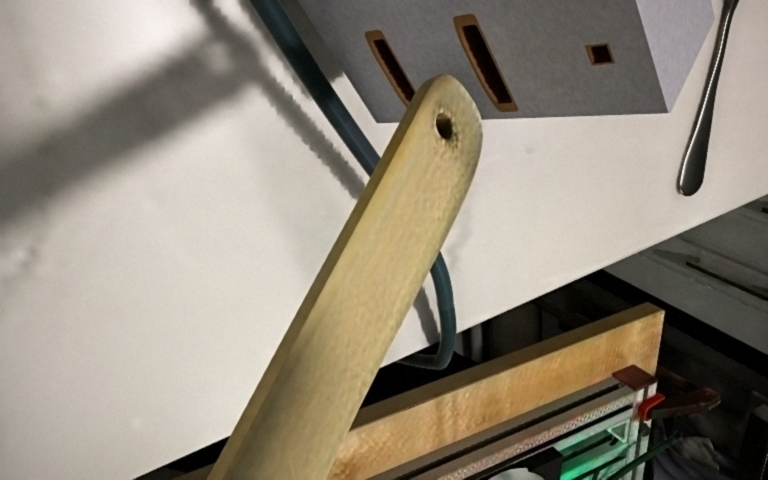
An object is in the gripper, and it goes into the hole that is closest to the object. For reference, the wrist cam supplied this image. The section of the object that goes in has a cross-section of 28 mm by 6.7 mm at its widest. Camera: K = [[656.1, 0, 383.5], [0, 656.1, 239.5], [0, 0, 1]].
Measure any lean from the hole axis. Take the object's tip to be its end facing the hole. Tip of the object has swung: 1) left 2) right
1
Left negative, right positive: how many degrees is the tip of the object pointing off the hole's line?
-6°
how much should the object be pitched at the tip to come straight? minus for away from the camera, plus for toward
+9°
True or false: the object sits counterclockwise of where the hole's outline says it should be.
True.
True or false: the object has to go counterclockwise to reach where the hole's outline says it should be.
False.
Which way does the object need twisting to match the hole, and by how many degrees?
Clockwise, 7°
